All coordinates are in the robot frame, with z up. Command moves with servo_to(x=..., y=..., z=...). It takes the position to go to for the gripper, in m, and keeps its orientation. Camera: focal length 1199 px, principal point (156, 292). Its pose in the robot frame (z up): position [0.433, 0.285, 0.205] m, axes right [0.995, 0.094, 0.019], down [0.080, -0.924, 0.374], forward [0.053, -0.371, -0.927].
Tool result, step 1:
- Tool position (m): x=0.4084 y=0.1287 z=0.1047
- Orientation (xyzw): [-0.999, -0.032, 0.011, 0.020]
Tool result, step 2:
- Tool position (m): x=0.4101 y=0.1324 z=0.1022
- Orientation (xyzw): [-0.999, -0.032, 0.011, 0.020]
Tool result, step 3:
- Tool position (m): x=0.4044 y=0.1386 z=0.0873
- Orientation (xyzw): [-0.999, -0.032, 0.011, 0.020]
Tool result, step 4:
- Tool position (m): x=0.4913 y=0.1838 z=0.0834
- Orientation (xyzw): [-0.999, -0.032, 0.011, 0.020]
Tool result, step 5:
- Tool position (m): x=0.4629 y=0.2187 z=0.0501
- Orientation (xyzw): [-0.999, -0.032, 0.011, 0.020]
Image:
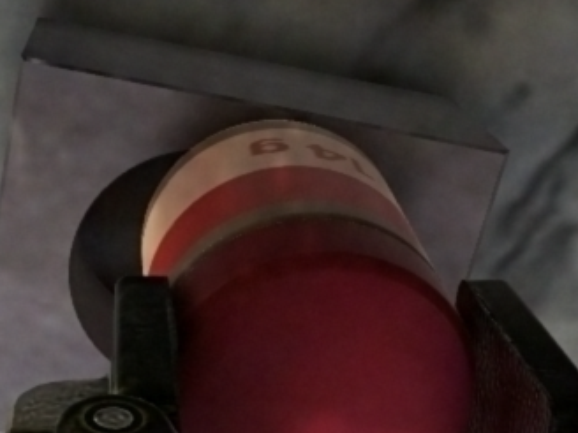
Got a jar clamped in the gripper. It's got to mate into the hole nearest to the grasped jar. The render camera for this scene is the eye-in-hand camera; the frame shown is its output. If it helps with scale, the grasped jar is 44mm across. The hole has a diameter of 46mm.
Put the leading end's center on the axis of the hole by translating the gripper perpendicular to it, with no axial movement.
servo_to(x=0.4520, y=0.2093, z=0.0501)
